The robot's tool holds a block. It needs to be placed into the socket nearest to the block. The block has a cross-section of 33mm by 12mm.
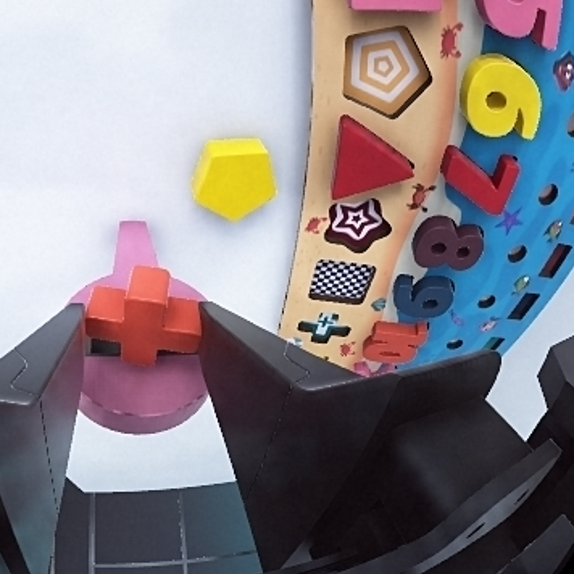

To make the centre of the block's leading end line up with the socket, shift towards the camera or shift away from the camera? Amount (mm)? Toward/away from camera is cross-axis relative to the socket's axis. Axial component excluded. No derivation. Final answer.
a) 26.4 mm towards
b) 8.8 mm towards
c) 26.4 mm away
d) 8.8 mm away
d
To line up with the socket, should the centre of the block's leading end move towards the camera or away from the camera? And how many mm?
away, 8.8 mm
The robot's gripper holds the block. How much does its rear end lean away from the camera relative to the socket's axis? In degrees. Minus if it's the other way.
0
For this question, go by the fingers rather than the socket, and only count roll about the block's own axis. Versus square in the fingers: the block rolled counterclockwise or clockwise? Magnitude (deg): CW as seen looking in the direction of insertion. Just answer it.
clockwise, 12 deg
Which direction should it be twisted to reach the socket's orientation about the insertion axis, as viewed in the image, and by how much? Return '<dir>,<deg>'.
counterclockwise,12
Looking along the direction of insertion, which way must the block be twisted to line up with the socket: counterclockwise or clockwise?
counterclockwise
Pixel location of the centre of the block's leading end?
[139, 349]
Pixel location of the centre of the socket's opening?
[141, 334]
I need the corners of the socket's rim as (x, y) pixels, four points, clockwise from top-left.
[90, 316], [190, 315], [196, 351], [89, 353]
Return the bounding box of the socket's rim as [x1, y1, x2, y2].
[89, 315, 196, 353]
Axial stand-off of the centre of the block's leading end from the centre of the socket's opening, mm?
4.4 mm
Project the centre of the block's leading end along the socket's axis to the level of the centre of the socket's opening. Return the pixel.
[138, 355]
